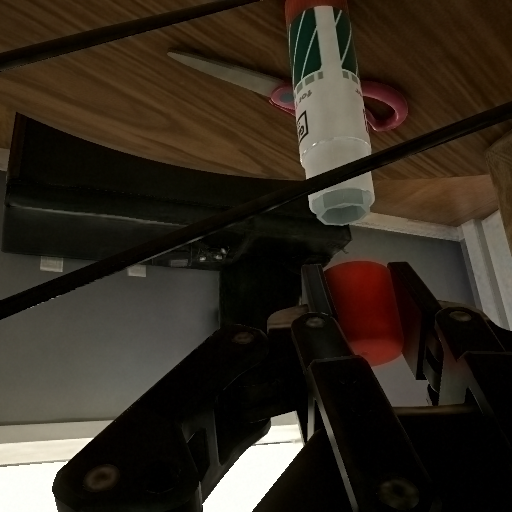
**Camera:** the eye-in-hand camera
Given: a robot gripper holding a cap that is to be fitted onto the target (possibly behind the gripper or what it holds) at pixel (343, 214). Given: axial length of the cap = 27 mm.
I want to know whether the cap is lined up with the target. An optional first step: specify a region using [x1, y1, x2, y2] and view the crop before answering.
[230, 160, 490, 420]
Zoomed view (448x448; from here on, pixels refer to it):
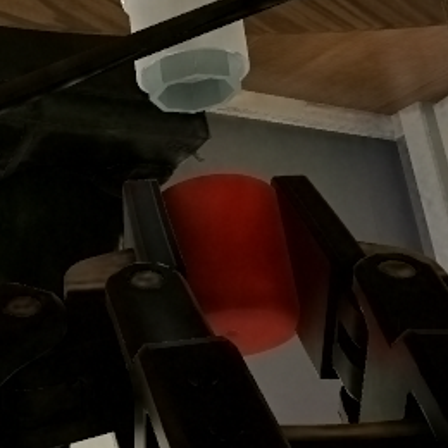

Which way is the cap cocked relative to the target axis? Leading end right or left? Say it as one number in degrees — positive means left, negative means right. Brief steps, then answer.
Leading end at (211, 209)
20 mm back along its center line: (227, 301)
If it were straight, that would be at (225, 309)
The difference has a component of 2.9 px right
At about 5.42 px/mm, that's 2.9 / 5.42 = 0.5 mm
Its back end leans asin(0.5 / 20) = 1° that way, so its leading end points left
Final answer: 1

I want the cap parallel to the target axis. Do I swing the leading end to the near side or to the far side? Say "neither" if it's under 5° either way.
near side

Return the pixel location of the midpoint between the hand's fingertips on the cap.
(212, 225)

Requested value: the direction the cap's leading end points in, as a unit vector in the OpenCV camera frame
[-0.03, -0.82, 0.57]

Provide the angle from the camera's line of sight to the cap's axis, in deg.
59

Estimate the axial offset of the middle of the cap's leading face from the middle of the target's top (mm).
24.7
